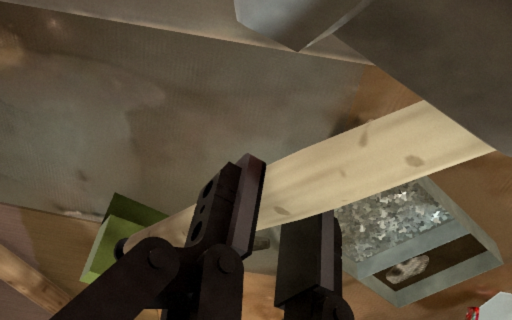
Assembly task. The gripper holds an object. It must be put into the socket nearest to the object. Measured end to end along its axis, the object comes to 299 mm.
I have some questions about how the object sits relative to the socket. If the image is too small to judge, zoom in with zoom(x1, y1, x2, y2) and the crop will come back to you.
zoom(70, 190, 170, 290)
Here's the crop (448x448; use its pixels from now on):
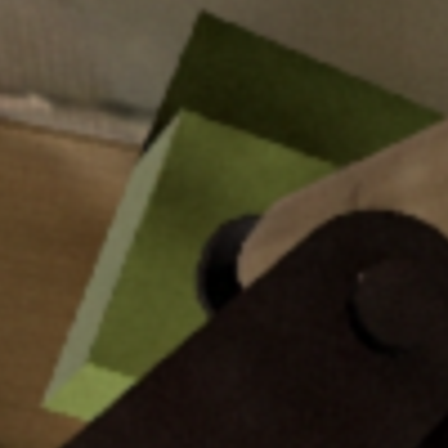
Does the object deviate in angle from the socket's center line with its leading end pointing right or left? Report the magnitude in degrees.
0°
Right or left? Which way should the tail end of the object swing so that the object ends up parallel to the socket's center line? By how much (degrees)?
0°
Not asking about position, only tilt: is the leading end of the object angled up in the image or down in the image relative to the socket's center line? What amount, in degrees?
Up, 7°
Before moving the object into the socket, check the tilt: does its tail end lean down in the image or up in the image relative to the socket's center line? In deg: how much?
Down, 7°
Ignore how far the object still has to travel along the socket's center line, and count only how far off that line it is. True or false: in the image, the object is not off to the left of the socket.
False
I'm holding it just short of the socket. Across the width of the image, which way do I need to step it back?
To the right.
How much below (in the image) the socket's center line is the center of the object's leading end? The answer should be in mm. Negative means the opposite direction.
1.2
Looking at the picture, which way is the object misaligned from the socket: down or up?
Down
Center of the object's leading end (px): (289, 268)
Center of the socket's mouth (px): (275, 282)
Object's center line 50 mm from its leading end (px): (383, 231)
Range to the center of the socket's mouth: 35.0 cm
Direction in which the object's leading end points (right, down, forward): [-0.47, 0.26, 0.84]
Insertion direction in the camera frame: [-0.48, 0.37, 0.80]
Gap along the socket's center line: 14.8 mm
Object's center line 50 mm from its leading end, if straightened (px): (389, 188)
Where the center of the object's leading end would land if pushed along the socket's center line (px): (264, 288)
